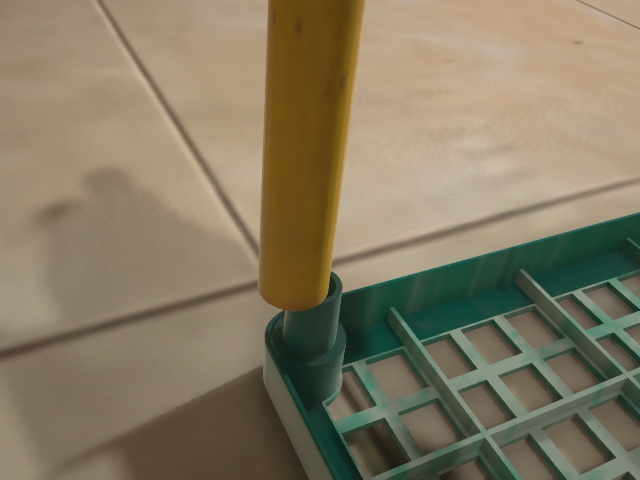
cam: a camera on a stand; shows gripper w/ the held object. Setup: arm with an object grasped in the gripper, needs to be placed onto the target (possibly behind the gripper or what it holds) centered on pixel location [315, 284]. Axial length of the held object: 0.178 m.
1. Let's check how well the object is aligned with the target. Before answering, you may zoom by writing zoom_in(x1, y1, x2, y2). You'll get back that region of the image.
zoom_in(140, 80, 410, 350)
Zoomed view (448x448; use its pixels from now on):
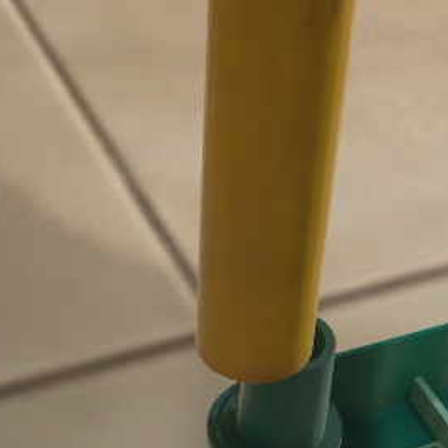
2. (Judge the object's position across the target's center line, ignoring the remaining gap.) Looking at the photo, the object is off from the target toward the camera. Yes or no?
Yes
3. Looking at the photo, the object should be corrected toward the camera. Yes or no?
No
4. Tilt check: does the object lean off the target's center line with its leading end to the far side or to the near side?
Near side
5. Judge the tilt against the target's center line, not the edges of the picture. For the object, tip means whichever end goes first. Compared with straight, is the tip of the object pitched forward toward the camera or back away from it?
The tip is pitched forward toward the camera.
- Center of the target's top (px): (291, 339)
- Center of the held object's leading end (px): (254, 342)
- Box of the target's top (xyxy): [246, 309, 335, 371]
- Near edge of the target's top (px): (288, 372)
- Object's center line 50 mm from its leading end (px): (276, 72)
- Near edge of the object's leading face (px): (248, 383)
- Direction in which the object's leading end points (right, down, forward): [-0.09, 0.79, 0.61]
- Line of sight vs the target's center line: 46°
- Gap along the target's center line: 2.5 mm
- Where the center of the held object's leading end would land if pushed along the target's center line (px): (253, 353)
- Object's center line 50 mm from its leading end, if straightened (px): (277, 78)
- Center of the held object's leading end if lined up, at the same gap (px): (292, 329)
